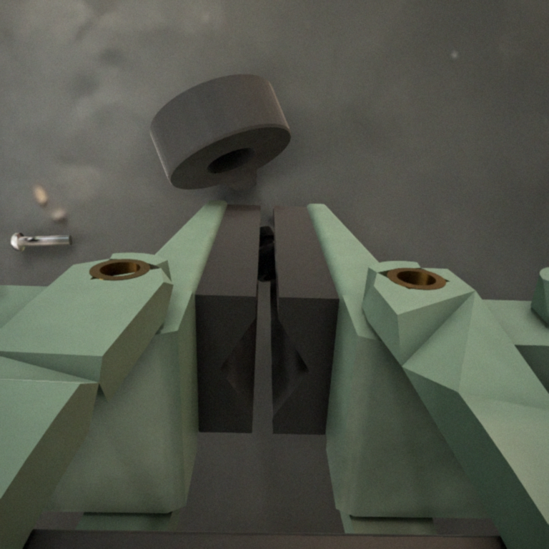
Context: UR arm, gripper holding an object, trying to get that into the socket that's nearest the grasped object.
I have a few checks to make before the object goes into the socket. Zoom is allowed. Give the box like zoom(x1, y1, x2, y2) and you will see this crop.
zoom(130, 90, 350, 310)
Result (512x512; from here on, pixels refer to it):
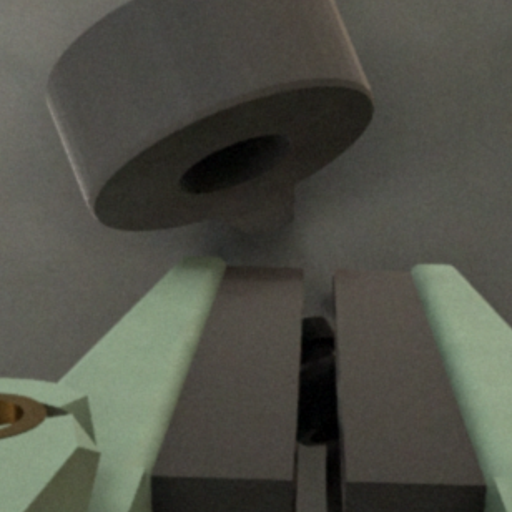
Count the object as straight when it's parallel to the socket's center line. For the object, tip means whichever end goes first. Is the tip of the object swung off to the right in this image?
Yes.
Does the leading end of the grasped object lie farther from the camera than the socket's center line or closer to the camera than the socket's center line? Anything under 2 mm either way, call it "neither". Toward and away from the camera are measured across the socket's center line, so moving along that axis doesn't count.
neither
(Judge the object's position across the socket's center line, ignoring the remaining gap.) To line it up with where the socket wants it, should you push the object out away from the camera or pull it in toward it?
Pull in
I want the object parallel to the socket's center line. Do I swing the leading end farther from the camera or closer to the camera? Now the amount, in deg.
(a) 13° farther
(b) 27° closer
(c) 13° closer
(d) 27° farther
c
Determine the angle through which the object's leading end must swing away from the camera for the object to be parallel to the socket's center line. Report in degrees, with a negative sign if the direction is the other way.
-13
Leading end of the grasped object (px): [301, 324]
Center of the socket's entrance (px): [236, 165]
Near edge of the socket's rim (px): [228, 145]
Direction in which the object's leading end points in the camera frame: [-0.31, -0.91, 0.28]
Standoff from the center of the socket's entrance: 17 mm
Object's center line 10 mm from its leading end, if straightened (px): [339, 418]
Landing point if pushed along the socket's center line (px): [239, 169]
